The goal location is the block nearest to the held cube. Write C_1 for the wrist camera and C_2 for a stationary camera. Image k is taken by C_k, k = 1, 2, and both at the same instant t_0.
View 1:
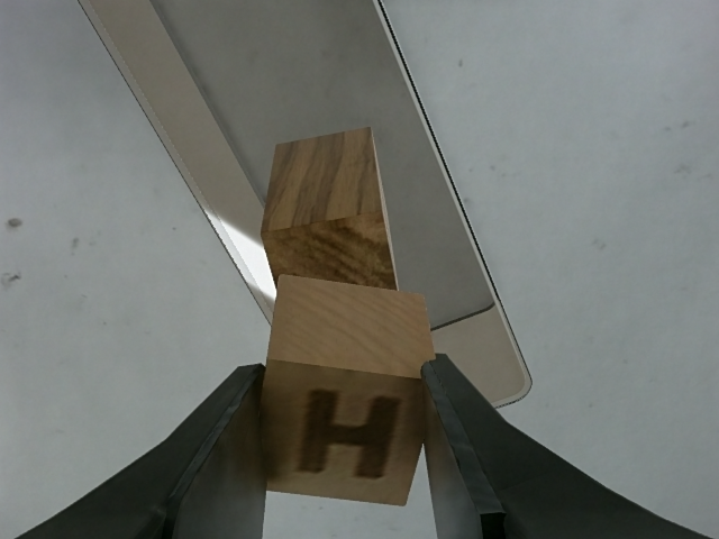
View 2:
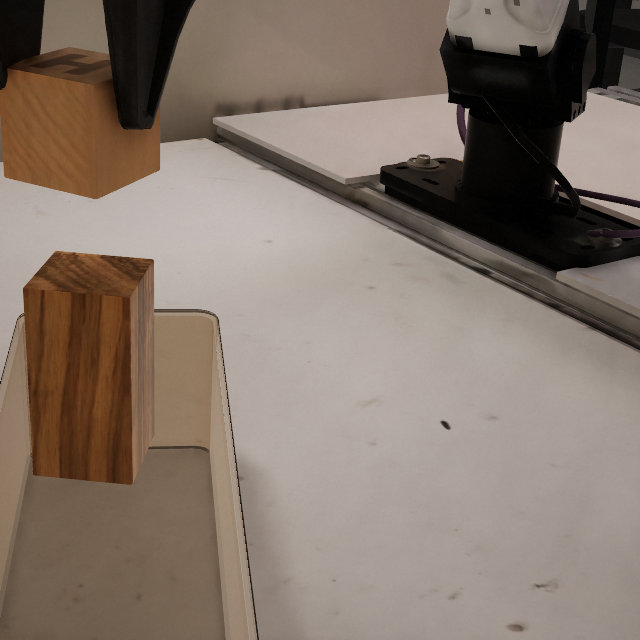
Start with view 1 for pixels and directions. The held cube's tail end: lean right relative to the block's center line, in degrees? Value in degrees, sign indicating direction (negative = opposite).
-1
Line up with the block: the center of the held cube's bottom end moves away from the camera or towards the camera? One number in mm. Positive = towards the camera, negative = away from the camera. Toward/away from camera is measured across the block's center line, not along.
0
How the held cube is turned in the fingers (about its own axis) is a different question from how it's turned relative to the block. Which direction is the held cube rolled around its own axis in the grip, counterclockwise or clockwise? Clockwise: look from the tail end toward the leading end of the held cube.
Clockwise
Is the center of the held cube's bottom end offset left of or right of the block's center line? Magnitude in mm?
Right, 2 mm
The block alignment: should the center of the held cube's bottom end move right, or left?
Left
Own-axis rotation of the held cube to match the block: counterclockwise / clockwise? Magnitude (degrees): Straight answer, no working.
Counterclockwise, 21°
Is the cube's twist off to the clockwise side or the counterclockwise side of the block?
clockwise
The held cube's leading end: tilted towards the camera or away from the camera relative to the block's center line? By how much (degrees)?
Away, 1°
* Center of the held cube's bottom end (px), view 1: [340, 343]
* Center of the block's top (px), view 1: [333, 275]
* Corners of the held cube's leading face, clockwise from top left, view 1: [279, 272], [424, 293], [396, 407], [262, 390]
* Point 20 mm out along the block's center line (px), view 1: [333, 321]
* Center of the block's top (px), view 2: [90, 272]
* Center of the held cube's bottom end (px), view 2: [83, 174]
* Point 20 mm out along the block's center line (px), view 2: [89, 203]
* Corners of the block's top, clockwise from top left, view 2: [54, 249], [155, 258], [130, 297], [21, 287]
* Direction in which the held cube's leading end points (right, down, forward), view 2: [-0.06, 0.90, 0.43]
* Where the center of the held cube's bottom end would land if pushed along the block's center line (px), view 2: [86, 271]
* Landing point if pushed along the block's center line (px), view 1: [339, 276]
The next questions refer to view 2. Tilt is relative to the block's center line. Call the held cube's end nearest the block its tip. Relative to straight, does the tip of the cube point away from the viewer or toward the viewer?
away
